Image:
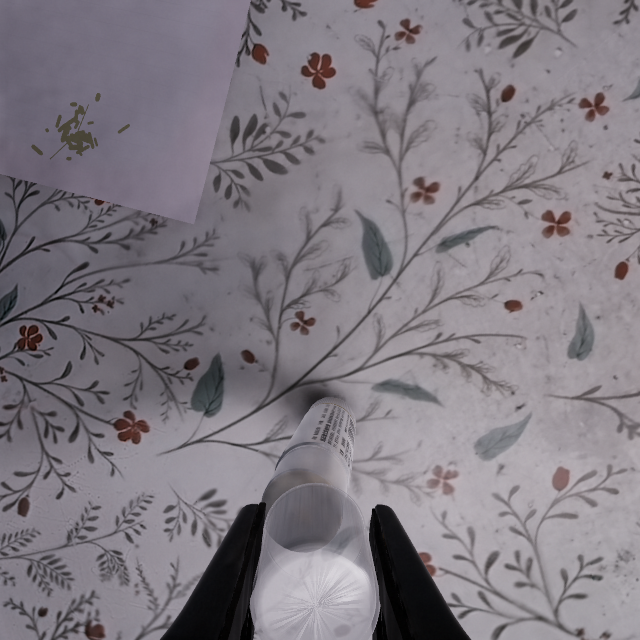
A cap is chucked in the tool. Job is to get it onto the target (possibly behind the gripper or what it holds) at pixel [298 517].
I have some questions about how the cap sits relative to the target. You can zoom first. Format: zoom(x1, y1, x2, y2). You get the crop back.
zoom(230, 420, 420, 610)
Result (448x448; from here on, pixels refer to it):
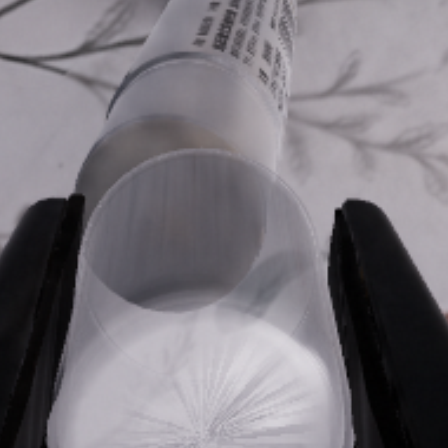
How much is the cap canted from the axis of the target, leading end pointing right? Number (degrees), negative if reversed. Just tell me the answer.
-8
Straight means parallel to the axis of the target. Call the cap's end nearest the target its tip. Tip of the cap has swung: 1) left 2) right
1
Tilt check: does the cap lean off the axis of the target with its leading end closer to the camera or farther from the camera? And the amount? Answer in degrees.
3° farther
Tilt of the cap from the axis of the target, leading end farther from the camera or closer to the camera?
farther
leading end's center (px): [200, 267]
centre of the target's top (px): [162, 229]
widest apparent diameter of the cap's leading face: 242 px
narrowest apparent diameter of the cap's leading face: 236 px
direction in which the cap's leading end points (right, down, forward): [-0.02, -0.03, 1.00]
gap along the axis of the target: 6.7 mm
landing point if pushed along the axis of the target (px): [208, 234]
